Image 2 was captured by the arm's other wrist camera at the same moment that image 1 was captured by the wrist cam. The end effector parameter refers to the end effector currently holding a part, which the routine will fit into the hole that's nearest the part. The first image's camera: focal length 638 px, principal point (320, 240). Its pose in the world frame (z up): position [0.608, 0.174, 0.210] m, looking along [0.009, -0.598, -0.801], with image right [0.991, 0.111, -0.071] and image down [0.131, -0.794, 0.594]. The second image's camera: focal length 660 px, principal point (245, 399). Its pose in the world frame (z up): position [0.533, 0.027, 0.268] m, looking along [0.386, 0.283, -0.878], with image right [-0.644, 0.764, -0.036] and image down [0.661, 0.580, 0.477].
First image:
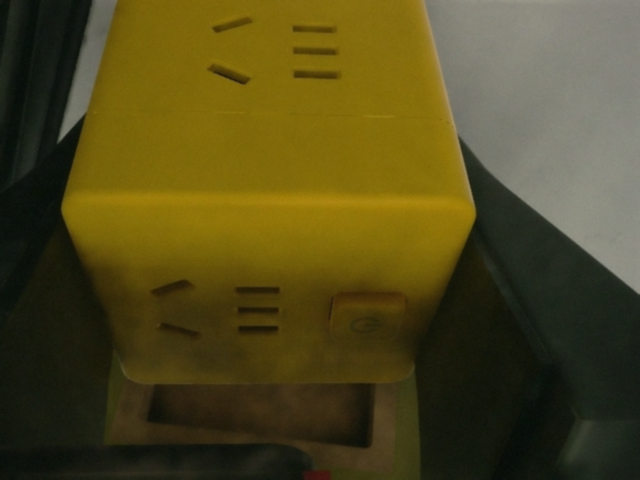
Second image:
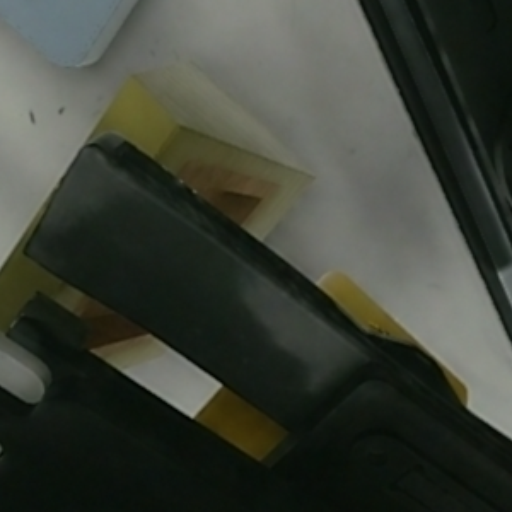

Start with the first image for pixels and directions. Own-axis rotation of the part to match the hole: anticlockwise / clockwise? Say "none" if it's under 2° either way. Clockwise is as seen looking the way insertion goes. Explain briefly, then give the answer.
Across its leading end, its midline runs from (151, 271) to (388, 273)
Matched to the hole, that would run from (153, 258) to (388, 285)
So it's rolled about 8° anticlockwise
Answer: Clockwise

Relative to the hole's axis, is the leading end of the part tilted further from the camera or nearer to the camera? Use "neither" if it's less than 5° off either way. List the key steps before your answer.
Leading end at (271, 272)
50 mm back along its center line: (274, 111)
If it were straight, that would be at (273, 140)
The difference has a component of 30.4 px further from the camera
At about 4.47 px/mm, that's 30.4 / 4.47 = 6.8 mm
Its rear end leans asin(6.8 / 50) = 8° that way, so its leading end points nearer to the camera
Answer: Nearer

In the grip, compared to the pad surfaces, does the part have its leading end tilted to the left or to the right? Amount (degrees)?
0°

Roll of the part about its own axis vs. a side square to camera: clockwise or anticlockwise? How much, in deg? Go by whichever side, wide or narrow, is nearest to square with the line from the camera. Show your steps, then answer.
Across its leading end, its midline runs from (151, 271) to (388, 273)
Square to the camera, that would run from (151, 270) to (388, 273)
So it's rolled about 0°
Answer: 0°
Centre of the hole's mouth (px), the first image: (270, 327)
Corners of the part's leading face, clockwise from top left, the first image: (164, 180), (376, 184), (402, 384), (134, 386)
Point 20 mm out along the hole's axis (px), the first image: (271, 298)
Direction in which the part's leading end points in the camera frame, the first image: [-0.07, 0.61, 0.79]
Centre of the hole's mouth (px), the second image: (163, 273)
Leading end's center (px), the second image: (246, 359)
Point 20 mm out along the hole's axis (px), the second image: (209, 321)
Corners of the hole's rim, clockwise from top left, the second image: (183, 181), (263, 198), (150, 333), (45, 361)
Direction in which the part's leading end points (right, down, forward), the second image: [-0.74, -0.67, -0.03]
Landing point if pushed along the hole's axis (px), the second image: (163, 273)
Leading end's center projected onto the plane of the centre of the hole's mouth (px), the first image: (270, 328)
